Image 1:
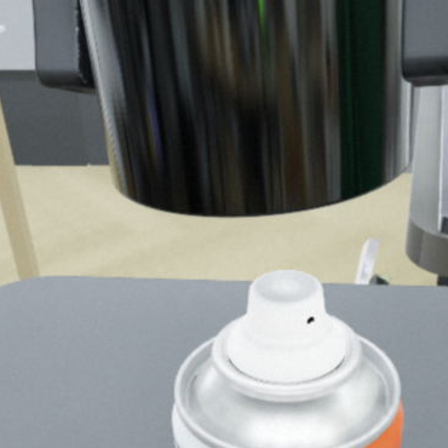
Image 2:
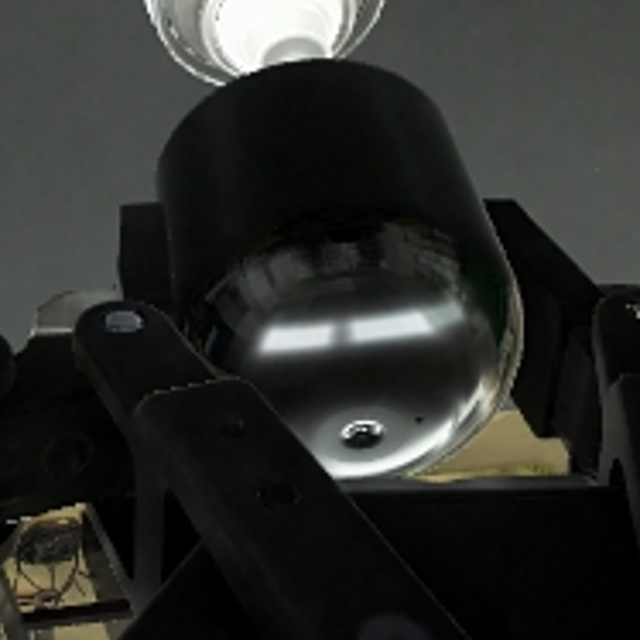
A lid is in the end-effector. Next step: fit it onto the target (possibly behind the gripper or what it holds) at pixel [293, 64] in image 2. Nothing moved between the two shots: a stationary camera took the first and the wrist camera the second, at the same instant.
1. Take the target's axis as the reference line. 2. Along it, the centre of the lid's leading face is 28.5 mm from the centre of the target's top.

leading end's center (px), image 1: (260, 159)
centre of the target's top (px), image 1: (285, 286)
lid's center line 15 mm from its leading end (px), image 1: (254, 70)
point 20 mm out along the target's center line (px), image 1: (285, 194)
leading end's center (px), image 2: (303, 184)
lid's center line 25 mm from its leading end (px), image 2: (327, 287)
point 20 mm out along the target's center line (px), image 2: (315, 130)
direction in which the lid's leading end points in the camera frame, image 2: [-0.01, -0.63, 0.78]
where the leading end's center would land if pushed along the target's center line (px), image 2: (274, 86)
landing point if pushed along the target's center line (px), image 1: (264, 297)
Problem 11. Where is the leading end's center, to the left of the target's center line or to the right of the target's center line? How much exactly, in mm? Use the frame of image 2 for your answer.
4.8 mm left
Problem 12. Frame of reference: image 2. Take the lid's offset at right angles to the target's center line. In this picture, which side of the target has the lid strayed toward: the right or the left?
It has strayed toward the left.
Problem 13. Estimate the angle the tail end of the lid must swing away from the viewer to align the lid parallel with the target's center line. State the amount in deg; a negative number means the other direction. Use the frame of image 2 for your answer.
4
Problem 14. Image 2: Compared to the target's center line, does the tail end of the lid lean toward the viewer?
yes
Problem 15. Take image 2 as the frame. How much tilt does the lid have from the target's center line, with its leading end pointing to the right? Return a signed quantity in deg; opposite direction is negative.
2
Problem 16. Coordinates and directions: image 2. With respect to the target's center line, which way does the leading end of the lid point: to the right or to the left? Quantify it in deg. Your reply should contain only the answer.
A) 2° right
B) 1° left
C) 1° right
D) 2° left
A
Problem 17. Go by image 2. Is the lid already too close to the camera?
No
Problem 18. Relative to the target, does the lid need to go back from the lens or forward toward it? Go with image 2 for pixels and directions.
Forward toward the lens, 3.6 mm.
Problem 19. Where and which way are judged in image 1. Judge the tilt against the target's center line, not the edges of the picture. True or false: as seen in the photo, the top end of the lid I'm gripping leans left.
True
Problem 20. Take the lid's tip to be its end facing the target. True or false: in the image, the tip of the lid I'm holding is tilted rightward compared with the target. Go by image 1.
True
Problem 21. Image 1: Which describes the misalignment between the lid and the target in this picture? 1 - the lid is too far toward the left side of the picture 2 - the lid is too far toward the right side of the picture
1
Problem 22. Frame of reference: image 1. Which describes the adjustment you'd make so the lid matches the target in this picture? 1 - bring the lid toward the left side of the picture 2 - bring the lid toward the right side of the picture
2
